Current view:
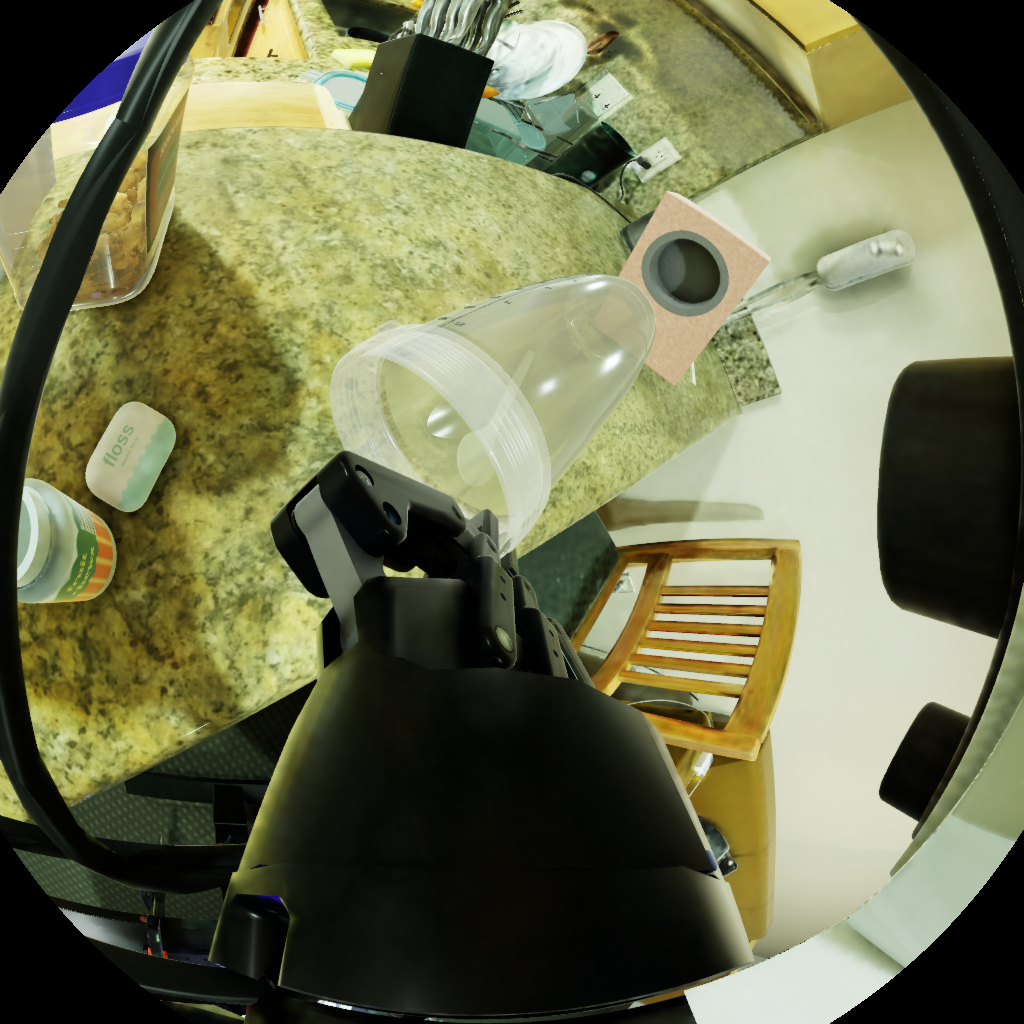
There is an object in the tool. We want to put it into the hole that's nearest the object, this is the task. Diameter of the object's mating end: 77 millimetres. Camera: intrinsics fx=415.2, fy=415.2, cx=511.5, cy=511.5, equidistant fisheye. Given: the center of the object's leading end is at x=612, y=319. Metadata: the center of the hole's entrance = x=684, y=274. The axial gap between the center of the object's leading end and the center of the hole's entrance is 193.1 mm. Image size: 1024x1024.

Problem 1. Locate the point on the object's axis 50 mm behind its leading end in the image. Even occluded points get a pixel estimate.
x=579, y=341

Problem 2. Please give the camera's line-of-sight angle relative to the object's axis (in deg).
29°

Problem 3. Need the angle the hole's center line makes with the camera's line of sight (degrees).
15°

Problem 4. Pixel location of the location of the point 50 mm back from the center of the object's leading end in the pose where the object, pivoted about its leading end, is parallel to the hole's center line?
x=581, y=339

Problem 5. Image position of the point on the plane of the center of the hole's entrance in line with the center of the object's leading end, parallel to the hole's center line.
x=677, y=279

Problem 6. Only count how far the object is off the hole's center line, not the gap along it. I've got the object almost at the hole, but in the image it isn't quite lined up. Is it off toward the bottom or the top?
bottom

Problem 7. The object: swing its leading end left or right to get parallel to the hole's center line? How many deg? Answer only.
Left, 1°

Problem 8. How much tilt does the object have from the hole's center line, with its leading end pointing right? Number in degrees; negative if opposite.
1

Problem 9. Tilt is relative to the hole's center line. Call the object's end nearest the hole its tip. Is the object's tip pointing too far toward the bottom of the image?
No

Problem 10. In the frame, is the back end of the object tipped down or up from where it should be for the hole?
down
